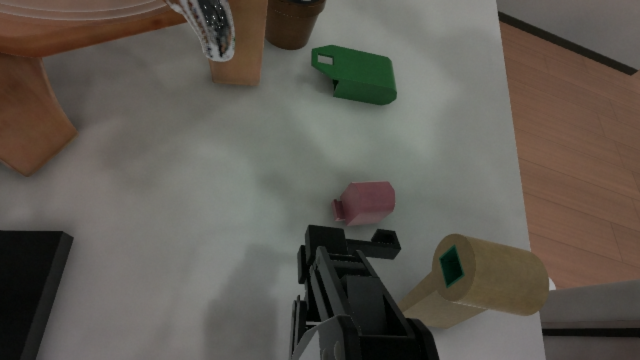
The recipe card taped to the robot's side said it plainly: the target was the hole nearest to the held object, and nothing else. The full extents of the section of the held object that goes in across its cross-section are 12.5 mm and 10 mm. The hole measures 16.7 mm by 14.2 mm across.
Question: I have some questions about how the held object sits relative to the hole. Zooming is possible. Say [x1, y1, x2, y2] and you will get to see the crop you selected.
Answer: [310, 160, 510, 360]
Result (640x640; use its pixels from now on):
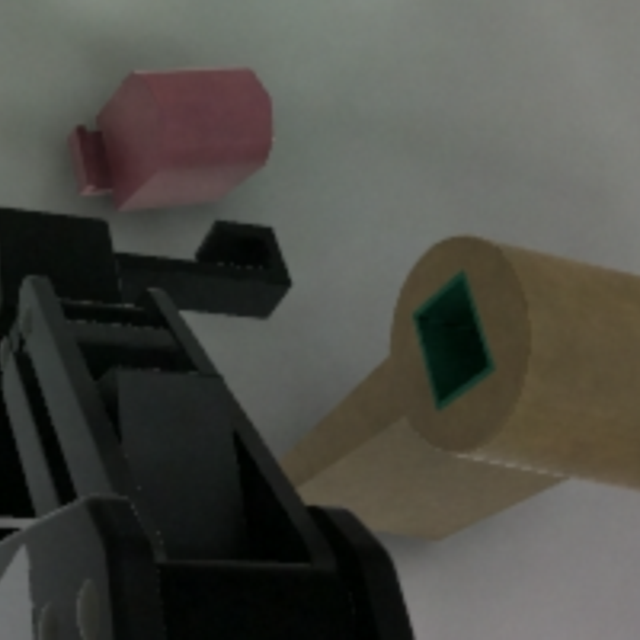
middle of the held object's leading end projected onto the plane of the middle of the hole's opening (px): (445, 312)
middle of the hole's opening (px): (450, 339)
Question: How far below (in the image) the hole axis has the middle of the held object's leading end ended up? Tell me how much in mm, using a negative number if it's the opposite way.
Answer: -4.5
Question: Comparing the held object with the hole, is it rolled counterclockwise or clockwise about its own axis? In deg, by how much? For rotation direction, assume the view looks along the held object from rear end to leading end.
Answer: counterclockwise, 6°
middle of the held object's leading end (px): (270, 272)
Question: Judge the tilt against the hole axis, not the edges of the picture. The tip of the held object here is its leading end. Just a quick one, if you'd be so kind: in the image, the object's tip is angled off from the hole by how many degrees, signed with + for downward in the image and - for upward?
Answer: -6°
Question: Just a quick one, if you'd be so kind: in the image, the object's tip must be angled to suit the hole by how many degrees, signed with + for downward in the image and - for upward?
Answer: +6°
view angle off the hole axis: 55°
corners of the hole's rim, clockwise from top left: (416, 317), (462, 277), (489, 366), (439, 403)
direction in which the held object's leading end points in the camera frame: [0.96, 0.16, 0.24]
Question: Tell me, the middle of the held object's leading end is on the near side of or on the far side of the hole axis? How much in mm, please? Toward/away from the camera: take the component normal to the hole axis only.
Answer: far side, 2.3 mm
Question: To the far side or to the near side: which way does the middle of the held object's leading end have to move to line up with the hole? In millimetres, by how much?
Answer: near side, 2.3 mm
